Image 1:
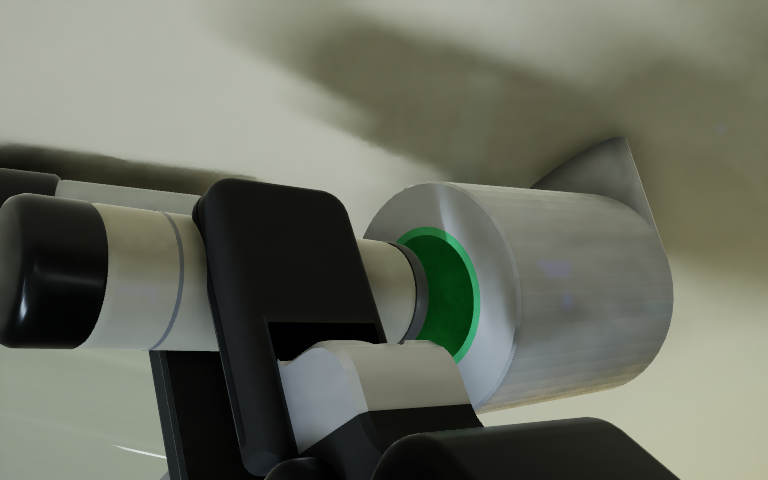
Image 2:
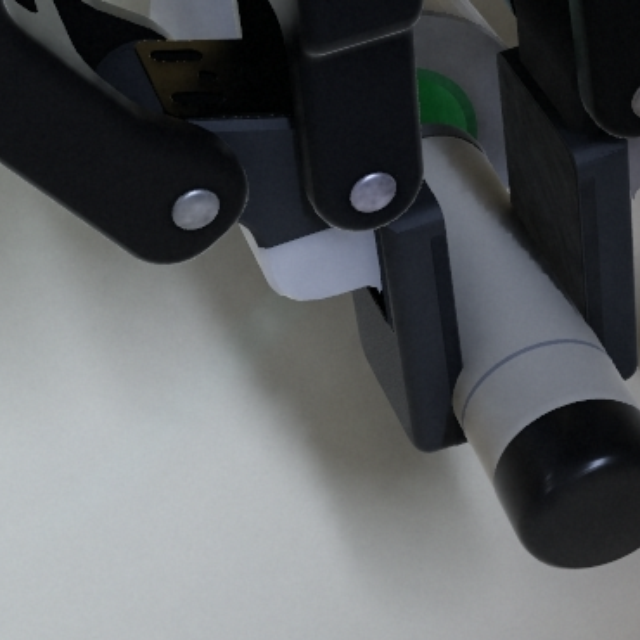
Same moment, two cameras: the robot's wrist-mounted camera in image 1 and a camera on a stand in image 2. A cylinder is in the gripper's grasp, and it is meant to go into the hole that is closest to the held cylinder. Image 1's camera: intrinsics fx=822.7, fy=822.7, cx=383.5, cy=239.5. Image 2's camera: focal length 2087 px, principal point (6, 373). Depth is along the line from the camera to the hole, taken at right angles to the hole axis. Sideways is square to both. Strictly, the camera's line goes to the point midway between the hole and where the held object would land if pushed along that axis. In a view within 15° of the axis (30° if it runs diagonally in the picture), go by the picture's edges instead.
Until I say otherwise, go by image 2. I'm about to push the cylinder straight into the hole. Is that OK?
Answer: Not yet. Tilt the cylinder's back end 3° right and 4° closer to the camera, pivoting on its leading end. Shift the cylinder 2 mm closer to the camera. Then guide it straight in.
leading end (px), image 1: (391, 298)
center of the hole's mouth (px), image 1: (425, 300)
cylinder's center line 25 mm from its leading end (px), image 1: (260, 288)
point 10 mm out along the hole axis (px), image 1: (379, 302)
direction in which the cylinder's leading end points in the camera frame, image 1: [0.76, 0.10, 0.65]
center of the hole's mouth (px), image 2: (386, 151)
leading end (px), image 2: (414, 179)
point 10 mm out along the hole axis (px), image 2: (414, 192)
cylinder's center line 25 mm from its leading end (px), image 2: (485, 305)
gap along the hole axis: 6 mm
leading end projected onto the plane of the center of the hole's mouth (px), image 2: (398, 156)
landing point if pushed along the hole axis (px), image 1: (417, 297)
